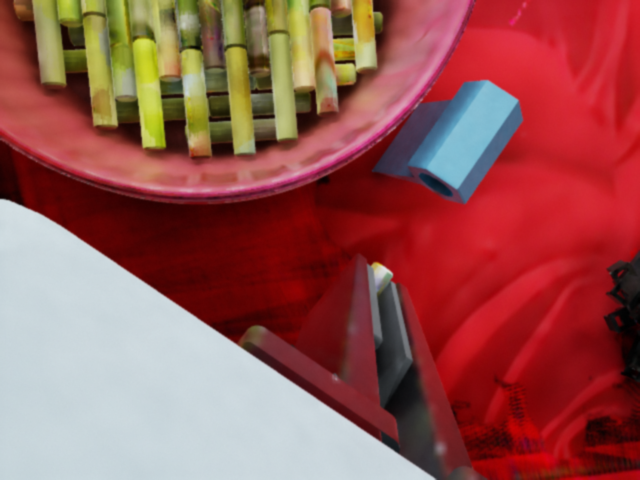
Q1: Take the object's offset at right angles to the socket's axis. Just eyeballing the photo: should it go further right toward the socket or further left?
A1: It should go further left.
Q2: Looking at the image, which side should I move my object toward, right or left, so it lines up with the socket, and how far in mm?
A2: Left, 1.6 mm
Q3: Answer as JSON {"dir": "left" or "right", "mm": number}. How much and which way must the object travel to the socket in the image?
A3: {"dir": "left", "mm": 1.6}
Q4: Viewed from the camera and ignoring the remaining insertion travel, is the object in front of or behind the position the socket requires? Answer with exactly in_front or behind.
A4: behind
